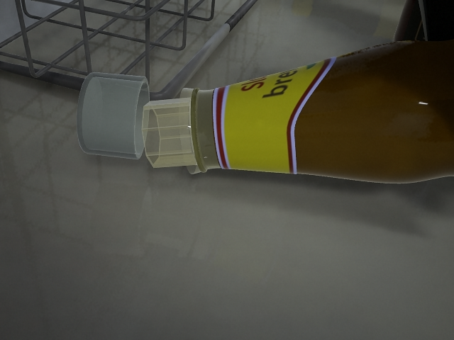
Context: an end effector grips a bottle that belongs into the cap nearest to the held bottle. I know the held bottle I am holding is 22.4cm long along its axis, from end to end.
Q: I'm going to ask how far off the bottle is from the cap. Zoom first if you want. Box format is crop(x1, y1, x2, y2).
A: crop(80, 0, 360, 280)
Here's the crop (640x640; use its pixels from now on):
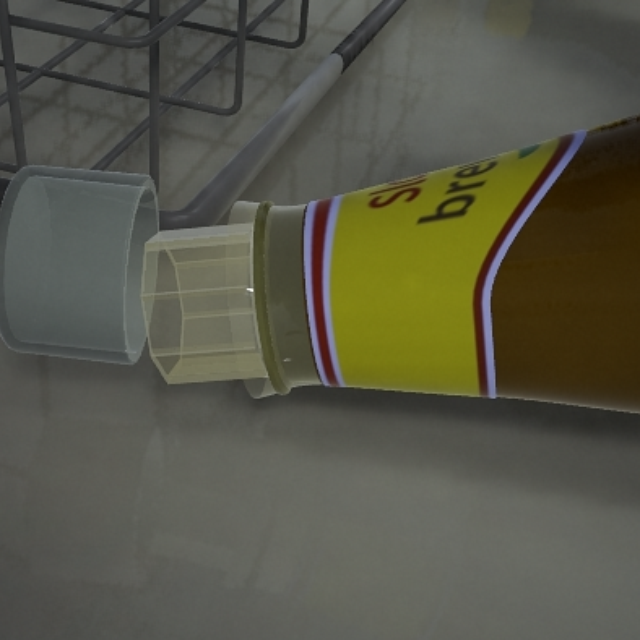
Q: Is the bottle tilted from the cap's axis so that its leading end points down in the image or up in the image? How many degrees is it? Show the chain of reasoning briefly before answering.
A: Leading end at (163, 307)
50 mm back along its center line: (455, 282)
If it were straight, that would be at (453, 337)
The difference has a component of 54.3 px up in the image
At about 5.93 px/mm, that's 54.3 / 5.93 = 9.2 mm
Its tail end leans asin(9.2 / 50) = 11° that way, so its leading end points down in the image
So: down, 11°
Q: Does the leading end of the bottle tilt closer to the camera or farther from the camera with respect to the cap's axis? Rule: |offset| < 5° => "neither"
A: farther
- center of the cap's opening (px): (142, 271)
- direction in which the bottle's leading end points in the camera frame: [-0.99, 0.07, 0.13]
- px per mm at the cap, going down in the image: 6.0
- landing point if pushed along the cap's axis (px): (142, 305)
